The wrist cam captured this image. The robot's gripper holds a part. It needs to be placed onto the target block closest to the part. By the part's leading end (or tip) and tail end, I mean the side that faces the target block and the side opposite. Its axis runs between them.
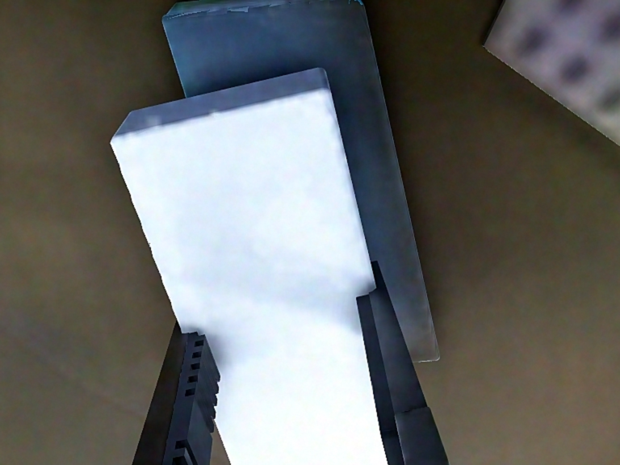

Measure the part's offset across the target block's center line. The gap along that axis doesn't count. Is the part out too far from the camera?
Yes

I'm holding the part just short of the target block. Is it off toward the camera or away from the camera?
It's off away from the camera.

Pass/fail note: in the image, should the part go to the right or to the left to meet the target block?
To the right
